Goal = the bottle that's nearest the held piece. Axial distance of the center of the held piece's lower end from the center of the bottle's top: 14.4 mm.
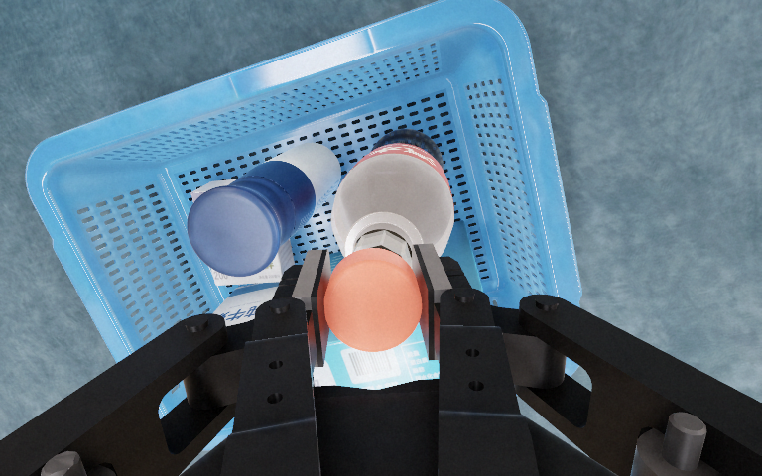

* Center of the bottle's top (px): x=378, y=272
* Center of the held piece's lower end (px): x=373, y=289
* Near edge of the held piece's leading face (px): x=383, y=247
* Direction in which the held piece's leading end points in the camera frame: [-0.01, -0.24, 0.97]
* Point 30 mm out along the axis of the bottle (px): x=367, y=312
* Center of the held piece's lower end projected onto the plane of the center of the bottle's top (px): x=377, y=271
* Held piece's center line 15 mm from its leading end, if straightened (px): x=367, y=311
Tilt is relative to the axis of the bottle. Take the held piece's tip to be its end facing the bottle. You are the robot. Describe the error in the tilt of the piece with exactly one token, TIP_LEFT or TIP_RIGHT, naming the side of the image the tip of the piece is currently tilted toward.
TIP_LEFT
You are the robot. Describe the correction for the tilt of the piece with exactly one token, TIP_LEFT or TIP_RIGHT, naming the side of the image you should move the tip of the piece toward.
TIP_RIGHT
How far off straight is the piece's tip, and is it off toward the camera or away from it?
7°, away from the camera
